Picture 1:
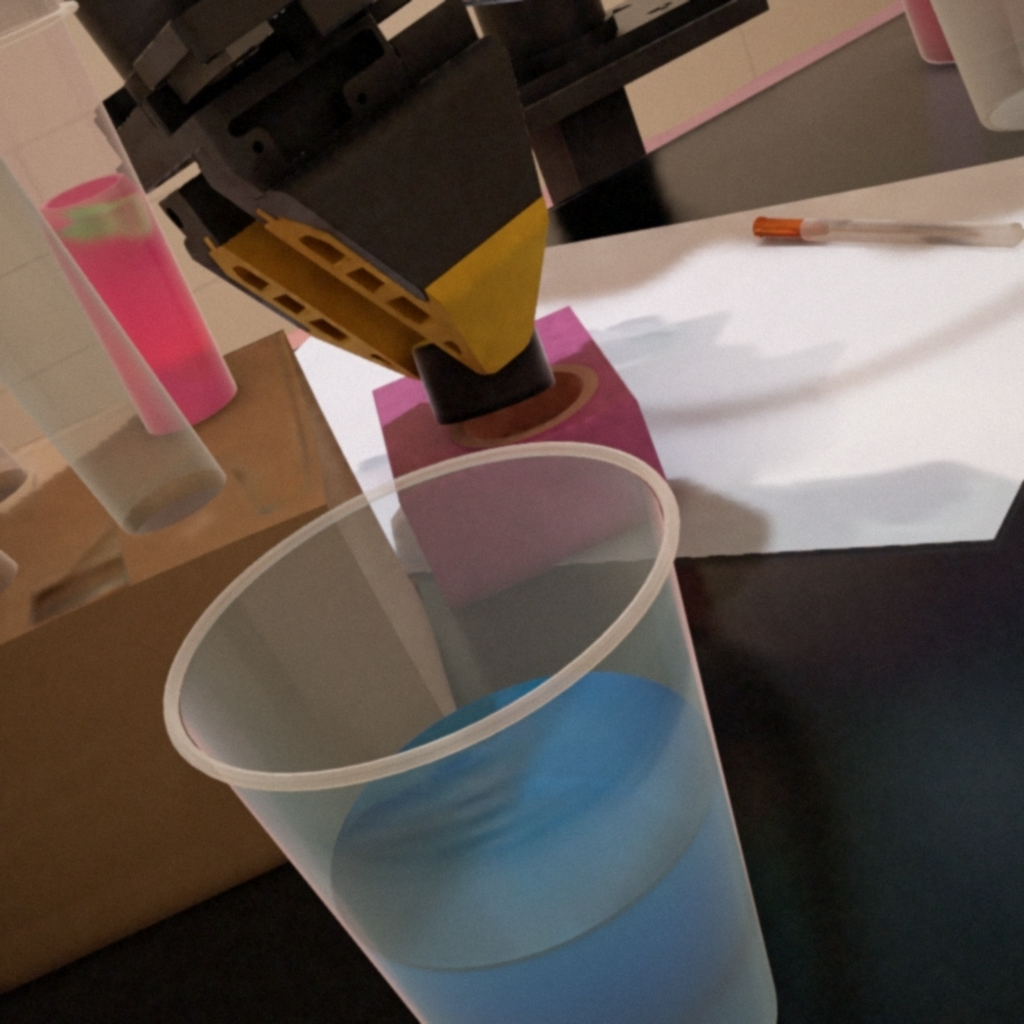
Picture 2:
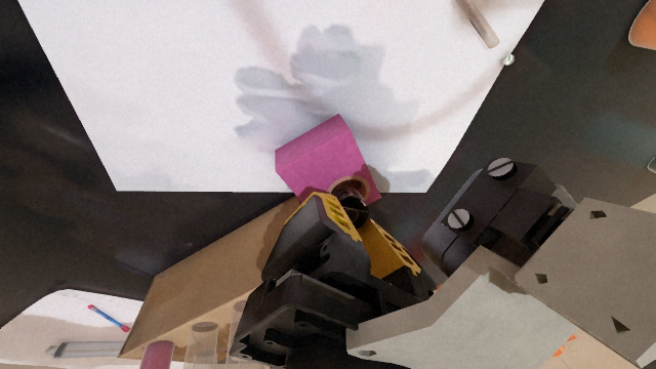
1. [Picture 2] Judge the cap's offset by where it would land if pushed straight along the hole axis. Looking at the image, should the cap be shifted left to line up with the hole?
No

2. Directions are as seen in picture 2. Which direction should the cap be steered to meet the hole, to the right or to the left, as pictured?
It should be steered to the right.

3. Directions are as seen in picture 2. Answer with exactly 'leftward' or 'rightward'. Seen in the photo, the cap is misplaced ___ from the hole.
leftward

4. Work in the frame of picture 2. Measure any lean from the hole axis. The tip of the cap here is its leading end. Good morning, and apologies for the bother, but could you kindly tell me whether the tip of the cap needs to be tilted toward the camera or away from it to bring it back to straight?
Toward

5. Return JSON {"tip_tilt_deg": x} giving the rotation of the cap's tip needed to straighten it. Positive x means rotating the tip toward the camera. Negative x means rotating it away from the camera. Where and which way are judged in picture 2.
{"tip_tilt_deg": 16}

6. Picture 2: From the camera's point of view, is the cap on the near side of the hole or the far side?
The far side.

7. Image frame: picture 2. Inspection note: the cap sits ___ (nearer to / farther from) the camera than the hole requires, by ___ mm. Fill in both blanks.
Farther from, 4.0 mm

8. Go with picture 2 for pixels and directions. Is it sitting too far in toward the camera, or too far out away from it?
Too far out away from it
